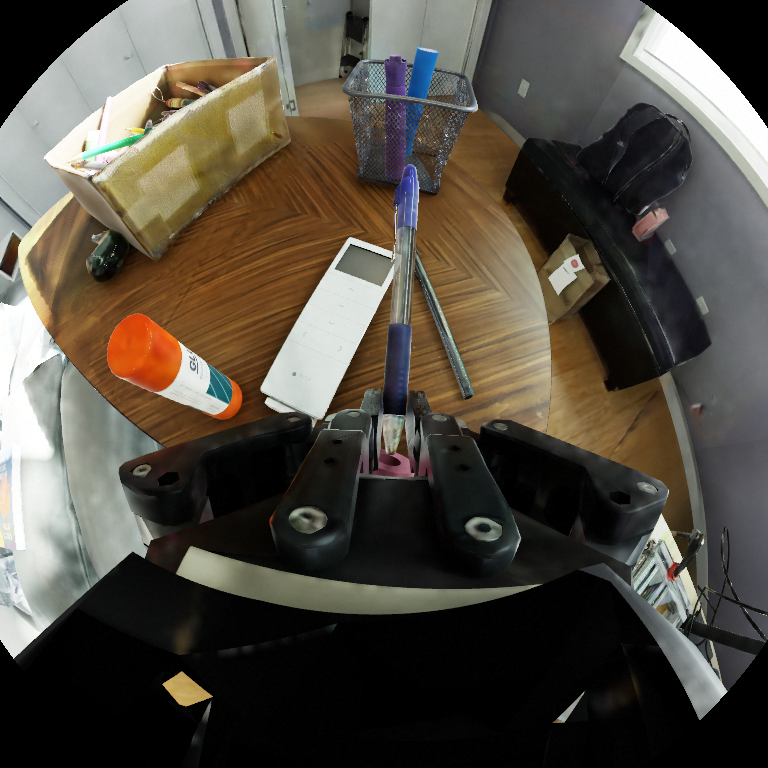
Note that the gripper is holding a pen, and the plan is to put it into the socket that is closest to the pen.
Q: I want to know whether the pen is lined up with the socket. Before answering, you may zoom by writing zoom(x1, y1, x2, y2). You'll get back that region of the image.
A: zoom(320, 350, 470, 500)
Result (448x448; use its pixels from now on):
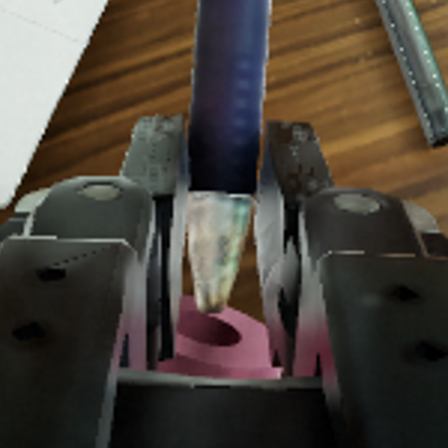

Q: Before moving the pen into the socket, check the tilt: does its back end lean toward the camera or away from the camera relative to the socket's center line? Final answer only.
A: Away

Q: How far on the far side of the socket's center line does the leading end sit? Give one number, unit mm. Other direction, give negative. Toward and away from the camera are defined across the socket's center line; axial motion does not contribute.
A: -3

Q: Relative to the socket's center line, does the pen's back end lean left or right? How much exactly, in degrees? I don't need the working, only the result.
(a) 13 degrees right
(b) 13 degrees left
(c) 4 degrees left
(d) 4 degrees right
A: b

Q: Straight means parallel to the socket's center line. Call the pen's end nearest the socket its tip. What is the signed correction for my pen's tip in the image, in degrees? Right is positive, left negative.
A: -13°
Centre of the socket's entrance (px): (203, 327)
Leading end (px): (210, 312)
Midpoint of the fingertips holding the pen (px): (221, 183)
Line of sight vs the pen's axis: 76 degrees
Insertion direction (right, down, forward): [-0.28, 0.95, 0.13]
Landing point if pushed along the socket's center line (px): (203, 335)
